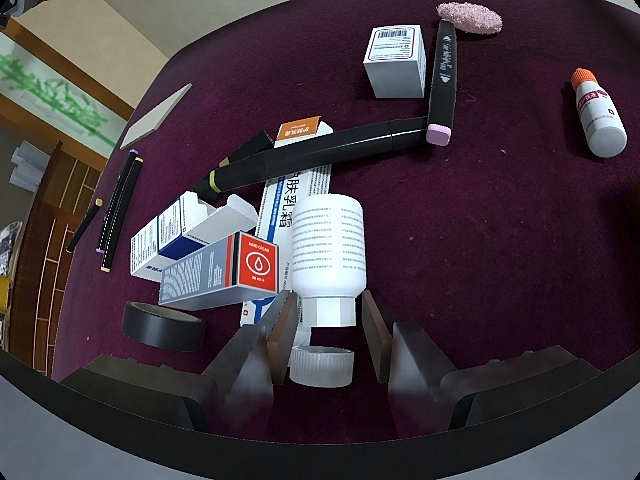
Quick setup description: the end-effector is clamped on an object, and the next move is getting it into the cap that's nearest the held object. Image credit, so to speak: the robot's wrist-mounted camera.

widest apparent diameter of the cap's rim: 54 px
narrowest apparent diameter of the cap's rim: 6 px
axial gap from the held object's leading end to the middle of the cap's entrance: 11.6 mm
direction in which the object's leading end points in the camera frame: [0.01, 0.96, -0.28]
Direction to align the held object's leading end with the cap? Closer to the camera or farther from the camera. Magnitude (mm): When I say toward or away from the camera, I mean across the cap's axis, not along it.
Unclear from this view: probably between 1.0 mm closer and 18.0 mm farther. A closer look or another angle would help.
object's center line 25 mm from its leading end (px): (328, 269)
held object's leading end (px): (329, 326)
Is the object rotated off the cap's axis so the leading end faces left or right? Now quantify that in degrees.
5° right
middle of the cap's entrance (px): (323, 349)
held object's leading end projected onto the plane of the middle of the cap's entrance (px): (327, 352)
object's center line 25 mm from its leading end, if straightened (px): (333, 270)
